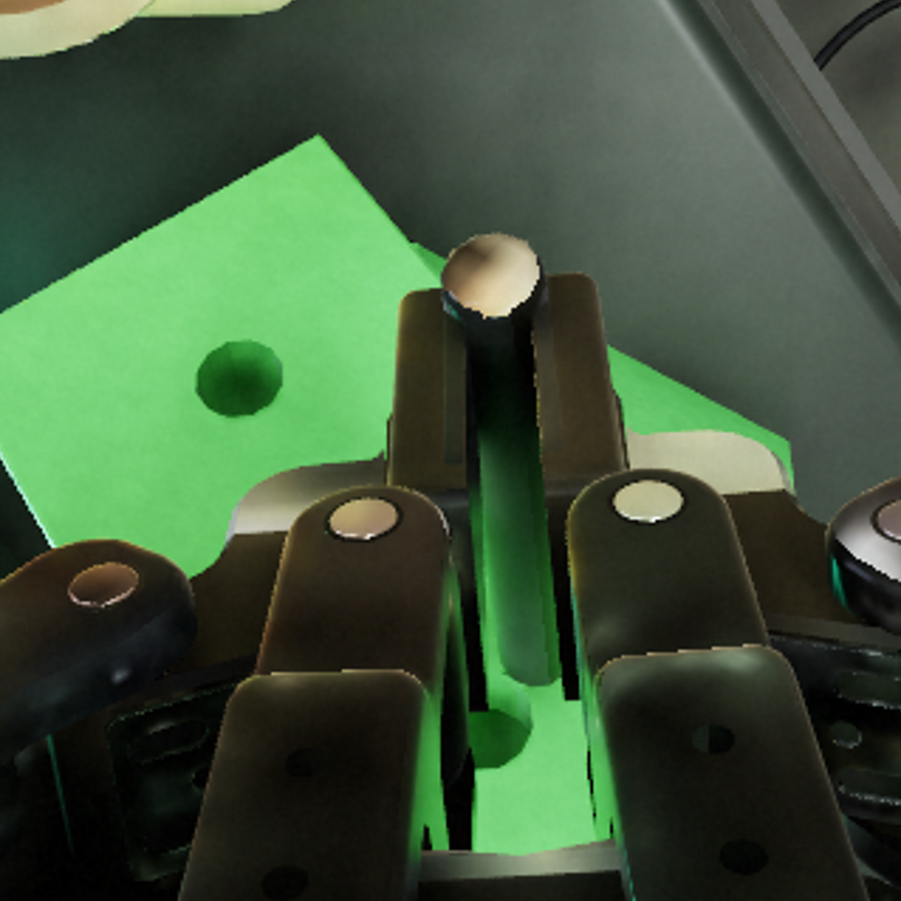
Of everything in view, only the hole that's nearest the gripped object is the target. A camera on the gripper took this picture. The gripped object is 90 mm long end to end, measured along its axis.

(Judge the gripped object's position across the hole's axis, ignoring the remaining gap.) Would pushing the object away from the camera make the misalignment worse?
Yes

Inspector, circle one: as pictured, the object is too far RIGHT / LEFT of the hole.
Right
